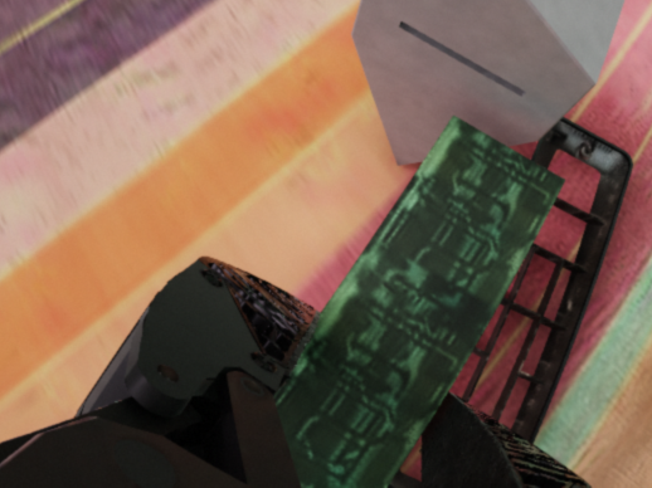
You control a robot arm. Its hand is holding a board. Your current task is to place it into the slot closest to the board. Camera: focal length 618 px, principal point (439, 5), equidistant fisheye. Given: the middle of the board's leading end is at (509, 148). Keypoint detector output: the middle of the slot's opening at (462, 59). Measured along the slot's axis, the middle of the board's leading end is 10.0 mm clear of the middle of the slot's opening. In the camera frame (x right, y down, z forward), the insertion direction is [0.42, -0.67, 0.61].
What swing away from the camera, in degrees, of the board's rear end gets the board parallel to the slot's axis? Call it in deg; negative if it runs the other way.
-3
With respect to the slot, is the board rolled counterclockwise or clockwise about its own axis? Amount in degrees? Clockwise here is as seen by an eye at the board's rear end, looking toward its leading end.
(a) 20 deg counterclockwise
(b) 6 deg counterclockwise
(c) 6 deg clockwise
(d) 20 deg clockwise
b
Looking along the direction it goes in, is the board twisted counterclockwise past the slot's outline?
Yes.
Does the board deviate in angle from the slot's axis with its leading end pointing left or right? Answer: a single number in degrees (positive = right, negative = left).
4
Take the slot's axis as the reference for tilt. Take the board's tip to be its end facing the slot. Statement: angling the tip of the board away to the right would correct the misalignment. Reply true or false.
false
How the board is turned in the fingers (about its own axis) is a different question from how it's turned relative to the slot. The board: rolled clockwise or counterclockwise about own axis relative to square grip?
Counterclockwise
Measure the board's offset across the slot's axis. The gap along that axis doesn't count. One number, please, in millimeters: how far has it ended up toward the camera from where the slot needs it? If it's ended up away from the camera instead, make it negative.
-17.5 mm
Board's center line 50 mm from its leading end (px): (427, 285)
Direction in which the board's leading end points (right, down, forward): [0.50, -0.67, 0.56]
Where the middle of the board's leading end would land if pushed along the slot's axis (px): (520, 122)
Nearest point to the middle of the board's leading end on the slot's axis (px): (448, 84)
